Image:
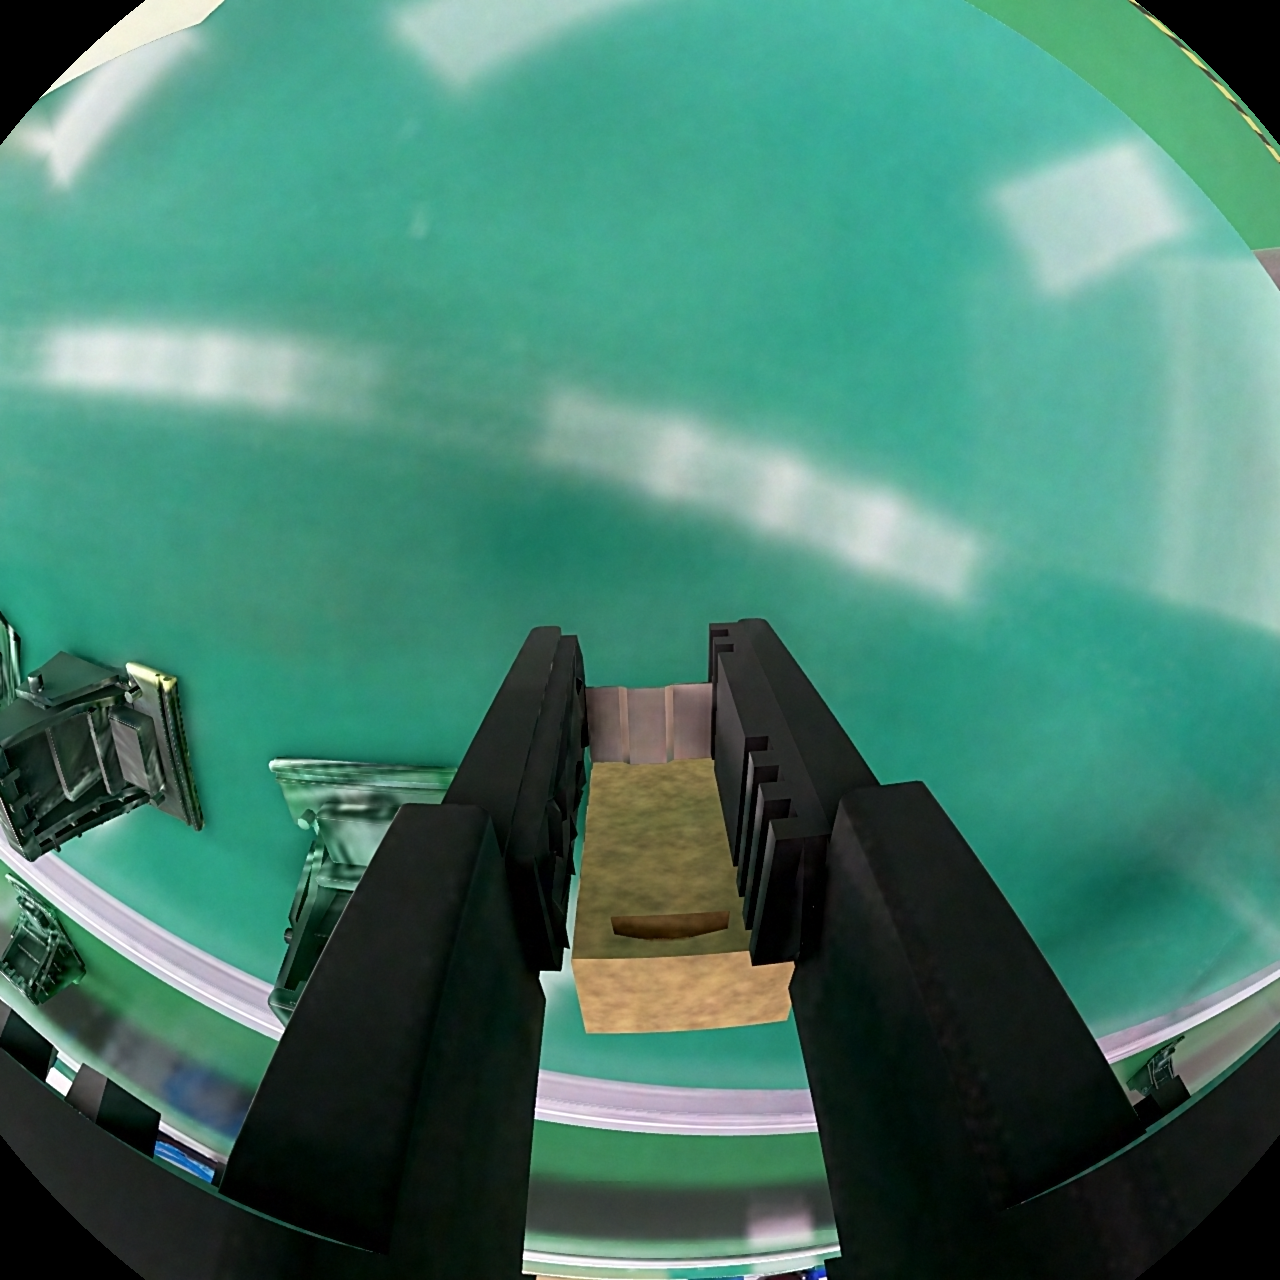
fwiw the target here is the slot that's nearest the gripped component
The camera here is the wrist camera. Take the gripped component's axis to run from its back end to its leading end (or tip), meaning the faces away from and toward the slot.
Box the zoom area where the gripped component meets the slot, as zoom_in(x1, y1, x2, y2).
zoom_in(450, 670, 830, 1050)
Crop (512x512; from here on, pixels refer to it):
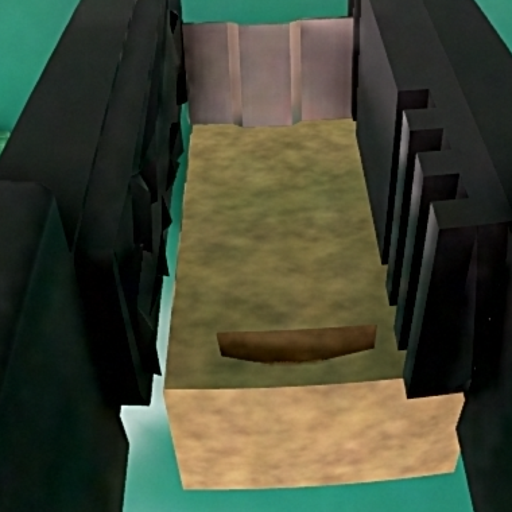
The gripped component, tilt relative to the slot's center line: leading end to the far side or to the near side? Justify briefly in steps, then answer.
If it were straight, the gripped component would be seen about 58° from end-on
It's seen about 63° from end-on
Its back end leans 63 - 58 = 5° to the far side, so its leading end points to the near side
Answer: Near side
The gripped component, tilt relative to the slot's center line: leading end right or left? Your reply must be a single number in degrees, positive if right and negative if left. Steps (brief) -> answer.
Leading end at (274, 119)
10 mm back along its center line: (271, 20)
If it were straight, that would be at (271, 24)
The difference has a component of 0.1 px left
At about 11.1 px/mm, that's 0.1 / 11.1 = 0.0 mm
Its back end leans asin(0.0 / 10) = 0° that way
Answer: 0
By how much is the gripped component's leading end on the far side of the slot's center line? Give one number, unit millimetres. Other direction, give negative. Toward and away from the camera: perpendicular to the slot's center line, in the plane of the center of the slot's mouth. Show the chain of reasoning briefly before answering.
Leading end at (274, 119), slot at (297, 346)
Gap along the axis ≈ 33.1 mm
Pushed straight in, it lands at (281, 347)
Its miss has a component of 1.3 px to the near side
Scale that way ≈ 6.06 px/mm
Offset = 1.3 / 6.06 = 0.2 mm
Answer: -0.2
